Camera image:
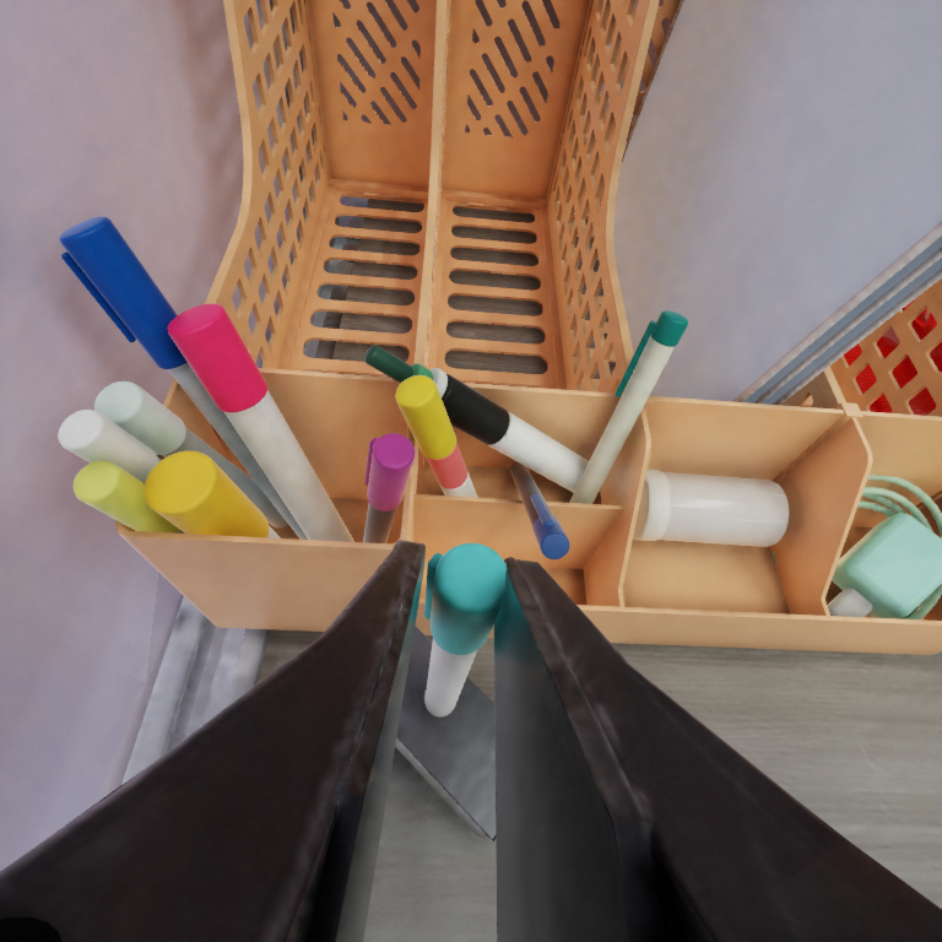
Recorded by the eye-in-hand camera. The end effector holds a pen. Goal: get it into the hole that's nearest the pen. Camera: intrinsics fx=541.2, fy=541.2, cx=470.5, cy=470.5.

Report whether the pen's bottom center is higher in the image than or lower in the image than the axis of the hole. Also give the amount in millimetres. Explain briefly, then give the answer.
Bottom at (440, 700), hole at (441, 696)
Gap along the axis ≈ 1.3 mm
Pushed straight in, it lands at (440, 701)
Its miss has a component of 5.4 px toward the bottom of the picture
Scale that way ≈ 3.29 px/mm
Offset = 5.4 / 3.29 = 1.6 mm
So: Lower, 1.6 mm

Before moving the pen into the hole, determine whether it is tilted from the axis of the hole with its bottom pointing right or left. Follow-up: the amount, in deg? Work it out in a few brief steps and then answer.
Bottom at (440, 700)
50 mm back along its center line: (450, 663)
If it were straight, that would be at (449, 665)
The difference has a component of 0.8 px right
At about 4.08 px/mm, that's 0.8 / 4.08 = 0.2 mm
Its tail end leans asin(0.2 / 50) = 0° that way
So: 0°

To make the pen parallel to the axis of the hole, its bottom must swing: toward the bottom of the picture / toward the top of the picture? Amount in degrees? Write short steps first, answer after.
Bottom at (440, 700)
50 mm back along its center line: (450, 663)
If it were straight, that would be at (449, 665)
The difference has a component of 2.2 px toward the top of the picture
At about 4.23 px/mm, that's 2.2 / 4.23 = 0.5 mm
Its tail end leans asin(0.5 / 50) = 1° that way, so its bottom points toward the bottom of the picture
So: Up, 1°

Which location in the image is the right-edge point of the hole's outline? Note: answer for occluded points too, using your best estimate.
(458, 696)

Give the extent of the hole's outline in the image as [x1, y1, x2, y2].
[424, 677, 458, 714]

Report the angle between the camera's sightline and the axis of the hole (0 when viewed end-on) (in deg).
10°

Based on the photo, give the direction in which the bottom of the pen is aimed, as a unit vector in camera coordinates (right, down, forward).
[-0.10, 0.54, 0.84]

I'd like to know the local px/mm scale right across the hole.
3.1

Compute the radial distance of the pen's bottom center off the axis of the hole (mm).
1.7 mm
